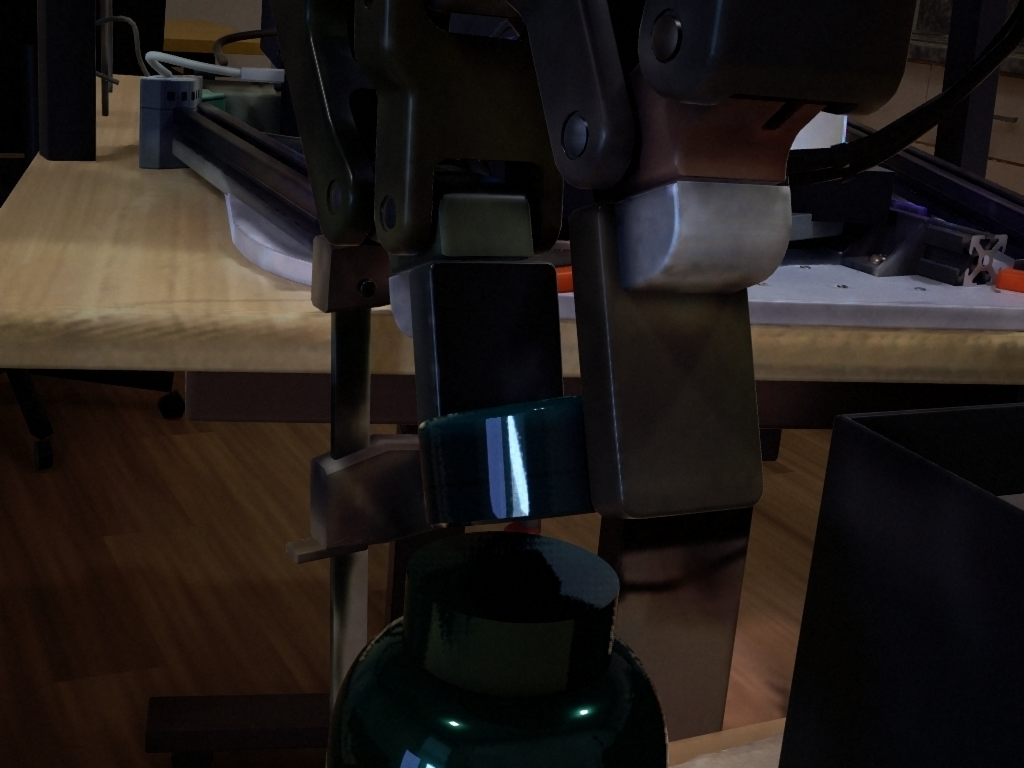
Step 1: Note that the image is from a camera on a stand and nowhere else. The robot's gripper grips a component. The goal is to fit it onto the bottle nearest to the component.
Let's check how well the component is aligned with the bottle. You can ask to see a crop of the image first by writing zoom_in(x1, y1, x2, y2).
zoom_in(280, 218, 830, 768)
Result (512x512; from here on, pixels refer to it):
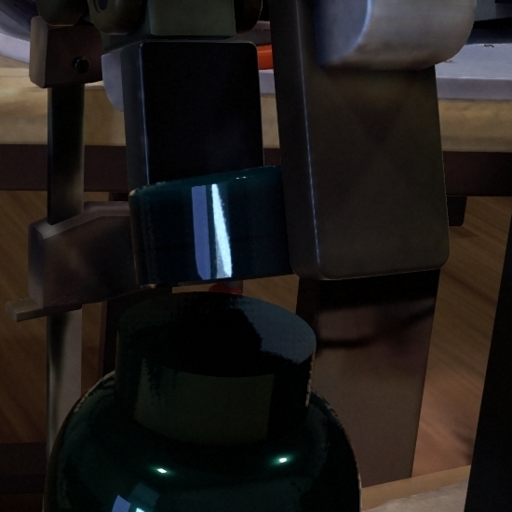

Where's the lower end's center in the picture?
(275, 270)

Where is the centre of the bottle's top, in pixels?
(217, 331)

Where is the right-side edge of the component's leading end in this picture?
(413, 254)

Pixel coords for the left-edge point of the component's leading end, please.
(137, 287)

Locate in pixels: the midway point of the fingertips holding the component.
(281, 280)

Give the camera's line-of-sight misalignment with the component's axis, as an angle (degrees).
88

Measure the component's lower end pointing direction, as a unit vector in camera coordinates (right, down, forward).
[0.12, 0.99, -0.06]

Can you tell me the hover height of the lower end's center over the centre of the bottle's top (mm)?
14

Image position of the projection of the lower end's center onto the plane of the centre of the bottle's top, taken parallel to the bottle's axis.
(266, 359)

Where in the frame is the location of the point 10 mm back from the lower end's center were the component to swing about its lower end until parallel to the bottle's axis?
(281, 205)

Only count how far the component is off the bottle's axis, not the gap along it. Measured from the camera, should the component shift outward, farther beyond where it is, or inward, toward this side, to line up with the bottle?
Outward

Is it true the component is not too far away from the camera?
Yes

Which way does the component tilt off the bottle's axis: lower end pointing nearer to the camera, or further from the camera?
Nearer

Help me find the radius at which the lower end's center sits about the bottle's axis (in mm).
11
